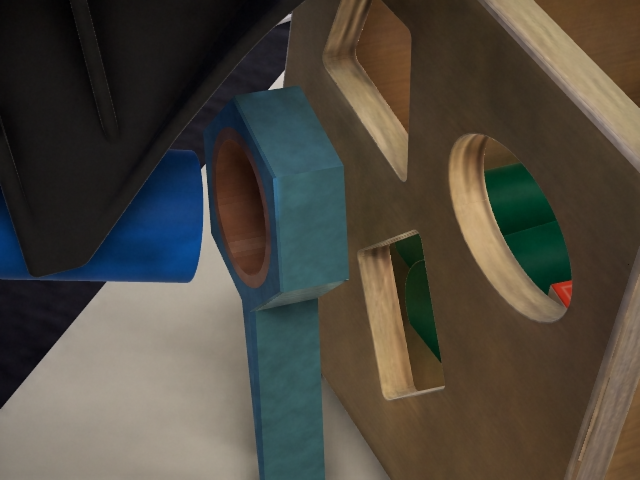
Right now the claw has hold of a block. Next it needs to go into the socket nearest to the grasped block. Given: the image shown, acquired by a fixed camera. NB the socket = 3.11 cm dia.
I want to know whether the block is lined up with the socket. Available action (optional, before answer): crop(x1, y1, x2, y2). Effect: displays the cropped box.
crop(60, 70, 320, 330)
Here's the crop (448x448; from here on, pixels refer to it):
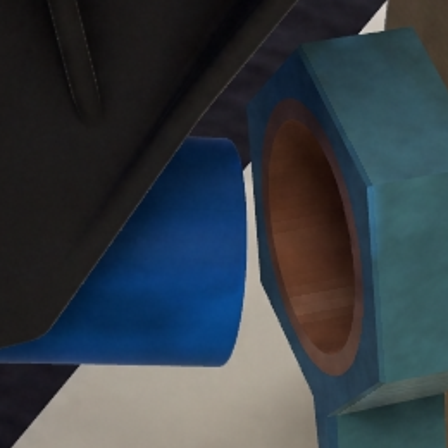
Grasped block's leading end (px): [226, 252]
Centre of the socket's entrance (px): [310, 237]
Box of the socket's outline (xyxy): [268, 119, 354, 354]
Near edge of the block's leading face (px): [248, 246]
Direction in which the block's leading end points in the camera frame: [0.97, 0.03, 0.26]
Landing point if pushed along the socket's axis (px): [310, 237]
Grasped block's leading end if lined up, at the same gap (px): [226, 253]

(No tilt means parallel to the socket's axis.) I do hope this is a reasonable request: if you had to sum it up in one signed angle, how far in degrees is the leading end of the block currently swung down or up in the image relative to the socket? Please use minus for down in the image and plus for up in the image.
-12°

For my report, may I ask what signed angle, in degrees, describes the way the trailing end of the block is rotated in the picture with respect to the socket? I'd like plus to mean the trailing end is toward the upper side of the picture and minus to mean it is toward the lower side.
+12°

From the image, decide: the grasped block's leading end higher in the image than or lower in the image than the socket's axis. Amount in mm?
0.0 mm

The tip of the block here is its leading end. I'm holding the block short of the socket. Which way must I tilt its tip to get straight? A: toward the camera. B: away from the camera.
B
